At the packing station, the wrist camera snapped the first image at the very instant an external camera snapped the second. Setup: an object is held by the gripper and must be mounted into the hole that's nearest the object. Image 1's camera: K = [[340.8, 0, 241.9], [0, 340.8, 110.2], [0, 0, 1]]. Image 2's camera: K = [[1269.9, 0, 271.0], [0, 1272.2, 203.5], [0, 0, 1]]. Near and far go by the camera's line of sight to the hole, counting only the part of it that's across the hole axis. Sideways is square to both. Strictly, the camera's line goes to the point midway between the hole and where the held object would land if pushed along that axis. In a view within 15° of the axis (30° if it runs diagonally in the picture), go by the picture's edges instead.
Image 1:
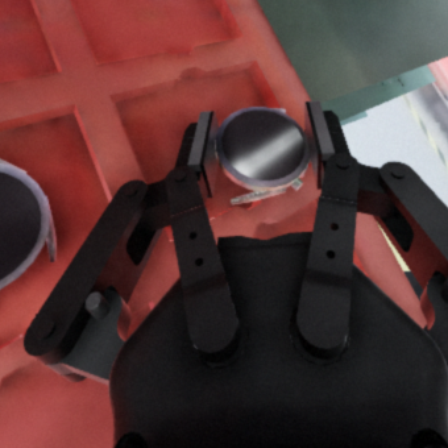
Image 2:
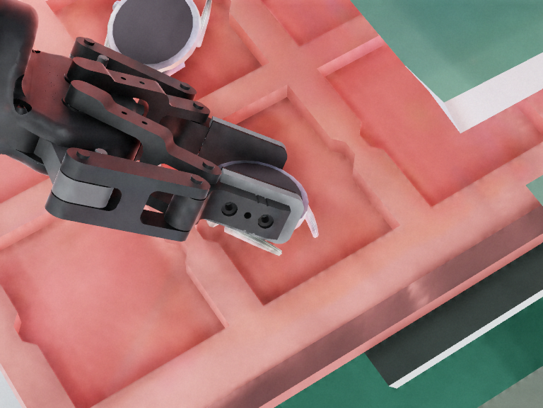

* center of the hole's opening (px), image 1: (220, 134)
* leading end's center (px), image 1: (260, 153)
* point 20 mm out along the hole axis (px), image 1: (237, 120)
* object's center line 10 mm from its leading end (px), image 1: (263, 143)
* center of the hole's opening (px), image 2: (276, 189)
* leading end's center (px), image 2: (252, 210)
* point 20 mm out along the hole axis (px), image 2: (276, 166)
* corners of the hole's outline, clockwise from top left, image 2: (146, 158), (295, 79), (409, 221), (254, 311)
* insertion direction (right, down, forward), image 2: [-0.01, 0.50, 0.86]
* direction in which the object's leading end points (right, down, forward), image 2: [-0.20, 0.76, 0.61]
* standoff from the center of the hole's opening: 11.8 mm
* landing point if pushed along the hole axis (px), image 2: (252, 223)
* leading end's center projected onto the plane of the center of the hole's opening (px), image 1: (249, 160)
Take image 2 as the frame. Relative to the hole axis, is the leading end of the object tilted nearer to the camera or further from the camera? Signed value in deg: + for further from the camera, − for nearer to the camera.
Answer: -21
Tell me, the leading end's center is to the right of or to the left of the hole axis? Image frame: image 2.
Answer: left
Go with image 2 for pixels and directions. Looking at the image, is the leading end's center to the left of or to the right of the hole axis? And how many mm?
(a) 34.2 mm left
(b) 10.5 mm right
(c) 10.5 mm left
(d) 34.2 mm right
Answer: c
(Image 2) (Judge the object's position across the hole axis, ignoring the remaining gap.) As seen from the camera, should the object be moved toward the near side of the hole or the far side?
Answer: far
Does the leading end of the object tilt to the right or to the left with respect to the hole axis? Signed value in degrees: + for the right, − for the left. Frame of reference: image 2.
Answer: -11
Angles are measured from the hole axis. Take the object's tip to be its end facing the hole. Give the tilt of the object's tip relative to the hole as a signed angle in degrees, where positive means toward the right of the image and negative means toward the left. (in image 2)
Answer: -11°
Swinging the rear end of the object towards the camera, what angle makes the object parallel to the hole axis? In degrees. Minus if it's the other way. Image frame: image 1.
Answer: -7
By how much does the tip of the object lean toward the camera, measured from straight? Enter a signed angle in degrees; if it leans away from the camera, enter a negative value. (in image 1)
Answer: -7°
